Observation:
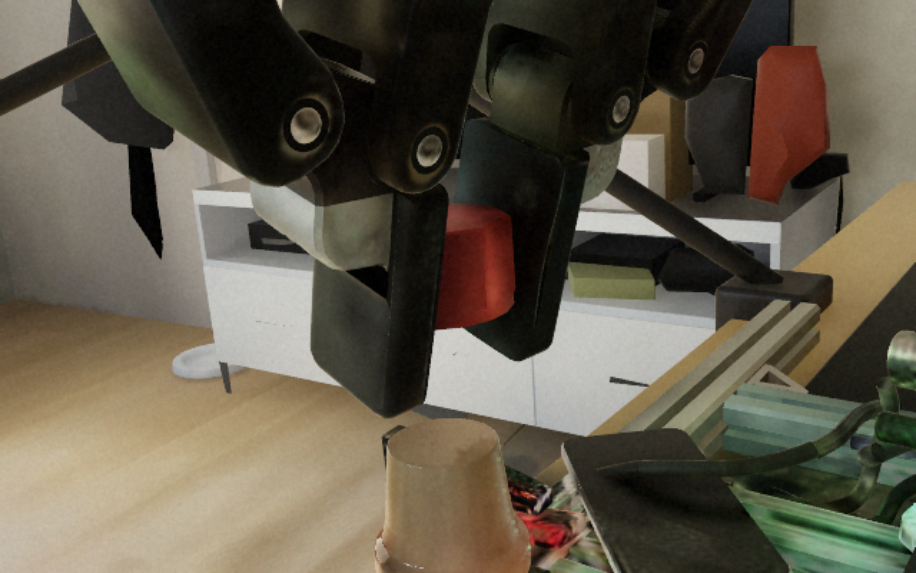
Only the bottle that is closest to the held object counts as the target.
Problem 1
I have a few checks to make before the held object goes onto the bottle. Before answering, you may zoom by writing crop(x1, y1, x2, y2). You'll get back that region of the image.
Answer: crop(320, 210, 620, 510)
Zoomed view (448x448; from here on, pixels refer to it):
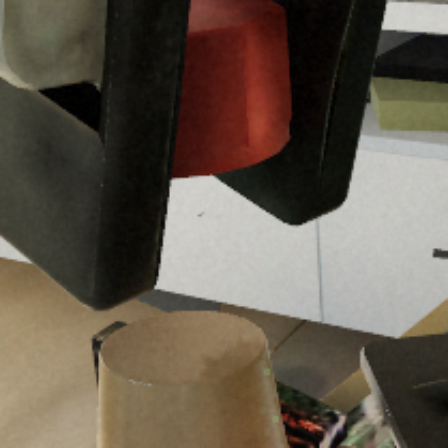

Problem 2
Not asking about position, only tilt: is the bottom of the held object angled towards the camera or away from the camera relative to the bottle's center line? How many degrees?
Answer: 0°

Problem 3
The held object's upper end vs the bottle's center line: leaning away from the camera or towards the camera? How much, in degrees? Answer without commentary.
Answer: 0°

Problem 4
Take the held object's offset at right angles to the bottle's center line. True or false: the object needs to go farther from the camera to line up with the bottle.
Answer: False

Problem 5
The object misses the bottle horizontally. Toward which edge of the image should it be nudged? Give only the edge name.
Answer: left

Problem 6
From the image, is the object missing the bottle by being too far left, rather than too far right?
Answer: No

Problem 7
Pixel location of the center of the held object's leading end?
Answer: (177, 142)

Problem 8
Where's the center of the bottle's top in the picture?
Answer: (182, 344)

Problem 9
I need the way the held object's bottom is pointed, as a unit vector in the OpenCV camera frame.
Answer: [0.07, 0.96, 0.28]

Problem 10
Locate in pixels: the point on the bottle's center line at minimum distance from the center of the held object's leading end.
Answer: (167, 164)

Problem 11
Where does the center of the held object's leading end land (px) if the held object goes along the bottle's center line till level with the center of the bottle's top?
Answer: (191, 315)
